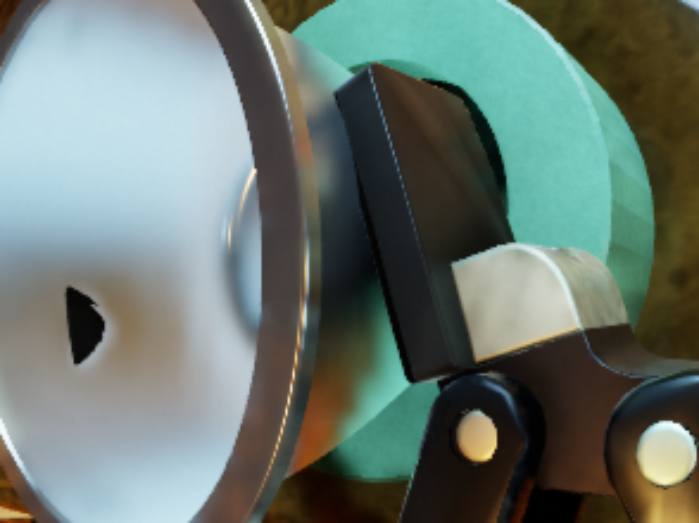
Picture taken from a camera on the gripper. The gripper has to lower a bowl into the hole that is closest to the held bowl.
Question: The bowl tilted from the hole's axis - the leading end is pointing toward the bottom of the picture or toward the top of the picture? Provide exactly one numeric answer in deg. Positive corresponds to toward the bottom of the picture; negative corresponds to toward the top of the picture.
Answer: -8
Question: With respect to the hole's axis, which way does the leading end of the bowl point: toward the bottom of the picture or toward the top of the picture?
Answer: Up
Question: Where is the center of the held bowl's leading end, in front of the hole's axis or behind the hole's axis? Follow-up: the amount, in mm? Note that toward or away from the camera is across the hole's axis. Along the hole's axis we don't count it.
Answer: In front, 1.4 mm
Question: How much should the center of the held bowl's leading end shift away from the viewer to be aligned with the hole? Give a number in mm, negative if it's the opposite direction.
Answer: 1.4
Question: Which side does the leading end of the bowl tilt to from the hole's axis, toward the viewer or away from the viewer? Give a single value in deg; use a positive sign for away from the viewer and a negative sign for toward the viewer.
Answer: 2
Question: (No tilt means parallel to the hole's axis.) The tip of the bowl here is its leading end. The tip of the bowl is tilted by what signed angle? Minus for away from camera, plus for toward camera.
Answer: -2°
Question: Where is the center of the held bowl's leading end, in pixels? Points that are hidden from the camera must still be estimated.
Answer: (333, 251)
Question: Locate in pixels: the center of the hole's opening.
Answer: (355, 218)
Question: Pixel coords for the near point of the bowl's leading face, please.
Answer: (465, 283)
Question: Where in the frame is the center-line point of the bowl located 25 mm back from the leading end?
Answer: (236, 253)
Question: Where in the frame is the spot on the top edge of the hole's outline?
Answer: (391, 59)
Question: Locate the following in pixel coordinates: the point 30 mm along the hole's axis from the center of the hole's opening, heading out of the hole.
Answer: (245, 189)
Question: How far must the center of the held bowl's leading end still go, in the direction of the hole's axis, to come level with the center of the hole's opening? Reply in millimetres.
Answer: 5.9 mm
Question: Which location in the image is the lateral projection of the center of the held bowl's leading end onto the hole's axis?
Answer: (336, 213)
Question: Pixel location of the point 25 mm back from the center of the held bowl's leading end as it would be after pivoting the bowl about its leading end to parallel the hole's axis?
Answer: (237, 232)
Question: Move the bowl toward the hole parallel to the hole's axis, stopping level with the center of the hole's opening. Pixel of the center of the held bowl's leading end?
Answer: (352, 255)
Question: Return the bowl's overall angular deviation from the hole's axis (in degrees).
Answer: 8°
